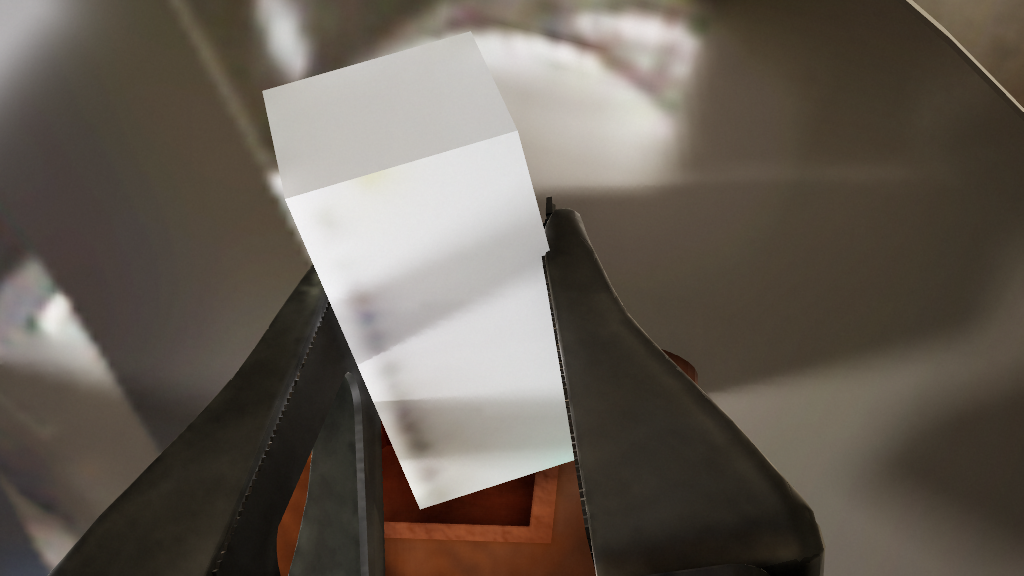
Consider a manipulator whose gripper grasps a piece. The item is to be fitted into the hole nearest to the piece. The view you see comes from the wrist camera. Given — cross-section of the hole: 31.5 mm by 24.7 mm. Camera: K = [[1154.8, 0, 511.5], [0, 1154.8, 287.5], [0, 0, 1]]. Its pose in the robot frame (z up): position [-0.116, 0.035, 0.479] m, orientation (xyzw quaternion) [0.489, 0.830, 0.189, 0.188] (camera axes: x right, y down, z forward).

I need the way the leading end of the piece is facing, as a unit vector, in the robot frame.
[0.80, 0.53, -0.29]
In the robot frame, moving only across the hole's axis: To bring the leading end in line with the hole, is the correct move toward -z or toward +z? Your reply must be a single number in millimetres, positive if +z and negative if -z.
5.5
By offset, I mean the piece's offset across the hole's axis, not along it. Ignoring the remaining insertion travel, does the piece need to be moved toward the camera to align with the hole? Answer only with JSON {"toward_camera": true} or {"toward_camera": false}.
{"toward_camera": true}
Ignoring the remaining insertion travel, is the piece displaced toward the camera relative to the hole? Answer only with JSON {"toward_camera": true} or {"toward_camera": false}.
{"toward_camera": false}
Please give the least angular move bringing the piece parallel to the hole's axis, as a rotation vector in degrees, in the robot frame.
[-1, 0, -1]
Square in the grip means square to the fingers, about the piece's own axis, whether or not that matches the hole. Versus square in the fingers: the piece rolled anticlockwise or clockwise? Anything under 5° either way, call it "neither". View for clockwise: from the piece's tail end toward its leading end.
Anticlockwise
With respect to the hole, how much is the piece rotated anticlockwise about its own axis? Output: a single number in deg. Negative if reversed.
22
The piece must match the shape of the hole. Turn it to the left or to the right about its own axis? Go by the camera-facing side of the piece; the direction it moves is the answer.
Left
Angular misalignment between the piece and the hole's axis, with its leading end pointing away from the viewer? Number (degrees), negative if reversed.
-1
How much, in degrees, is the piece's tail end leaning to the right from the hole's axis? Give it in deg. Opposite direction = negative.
-1
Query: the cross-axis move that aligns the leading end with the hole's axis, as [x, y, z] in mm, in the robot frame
[5.7, -6.0, 5.5]
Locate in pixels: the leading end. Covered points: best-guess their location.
(492, 422)
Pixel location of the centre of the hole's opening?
(442, 457)
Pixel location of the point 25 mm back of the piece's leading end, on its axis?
(466, 322)
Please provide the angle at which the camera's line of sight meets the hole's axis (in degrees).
37
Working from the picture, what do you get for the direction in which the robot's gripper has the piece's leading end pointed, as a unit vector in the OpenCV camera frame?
[0.15, 0.69, 0.71]
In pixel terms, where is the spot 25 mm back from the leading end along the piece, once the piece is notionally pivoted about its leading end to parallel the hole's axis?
(470, 322)
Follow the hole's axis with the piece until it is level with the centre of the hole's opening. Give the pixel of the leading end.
(494, 429)
